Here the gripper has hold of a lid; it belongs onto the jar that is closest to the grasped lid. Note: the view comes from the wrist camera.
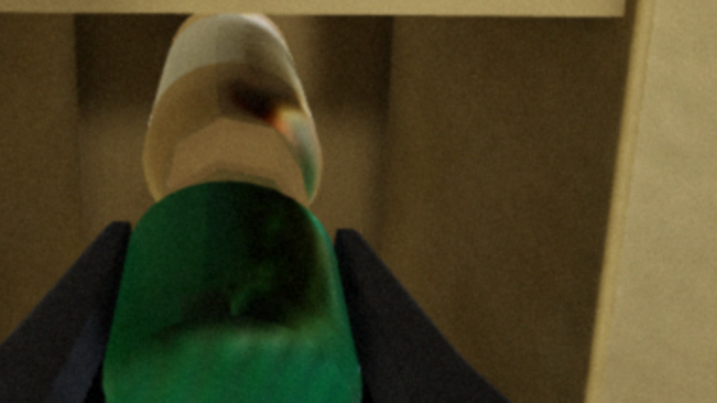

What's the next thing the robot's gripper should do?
Swing the lid's tail end 8° to the near side, pivoting on its leading end. Shift the lid 1.7 mm to the far side. Then slide it straight on.
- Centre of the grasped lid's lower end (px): [230, 267]
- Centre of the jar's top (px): [233, 233]
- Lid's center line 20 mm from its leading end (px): [228, 382]
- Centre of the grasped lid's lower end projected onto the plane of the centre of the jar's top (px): [231, 224]
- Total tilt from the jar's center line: 8°
